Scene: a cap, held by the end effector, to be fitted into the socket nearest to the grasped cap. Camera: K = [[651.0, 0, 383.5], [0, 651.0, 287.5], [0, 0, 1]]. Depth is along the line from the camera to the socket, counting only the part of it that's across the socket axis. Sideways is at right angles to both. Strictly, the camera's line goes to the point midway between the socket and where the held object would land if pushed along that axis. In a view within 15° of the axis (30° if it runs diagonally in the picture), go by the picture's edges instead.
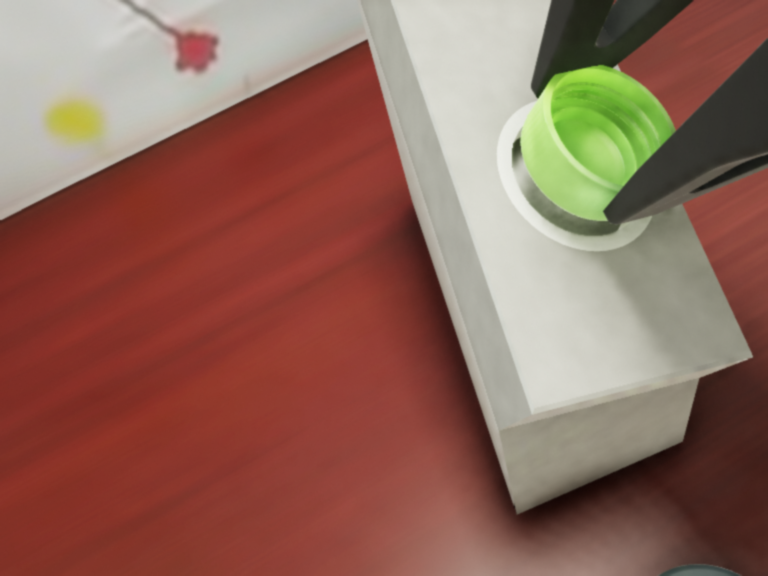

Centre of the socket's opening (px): [577, 171]
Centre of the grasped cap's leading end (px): [580, 161]
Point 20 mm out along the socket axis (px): [624, 116]
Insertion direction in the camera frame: [-0.19, 0.37, 0.91]
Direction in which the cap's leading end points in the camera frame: [-0.25, 0.39, 0.88]
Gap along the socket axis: 4 mm
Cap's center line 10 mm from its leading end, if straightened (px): [603, 134]
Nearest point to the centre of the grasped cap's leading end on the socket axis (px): [587, 160]
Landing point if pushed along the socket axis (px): [571, 172]
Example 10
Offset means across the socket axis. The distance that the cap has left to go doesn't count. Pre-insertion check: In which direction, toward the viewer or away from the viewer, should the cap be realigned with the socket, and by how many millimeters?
Away from the viewer, 1 mm
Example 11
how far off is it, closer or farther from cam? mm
closer, 1 mm
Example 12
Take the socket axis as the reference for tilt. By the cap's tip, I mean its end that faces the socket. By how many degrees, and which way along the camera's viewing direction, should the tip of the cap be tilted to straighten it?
4° away from the camera
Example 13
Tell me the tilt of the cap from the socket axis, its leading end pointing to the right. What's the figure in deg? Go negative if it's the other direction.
-2
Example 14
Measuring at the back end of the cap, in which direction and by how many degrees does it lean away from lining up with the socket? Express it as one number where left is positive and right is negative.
-2°
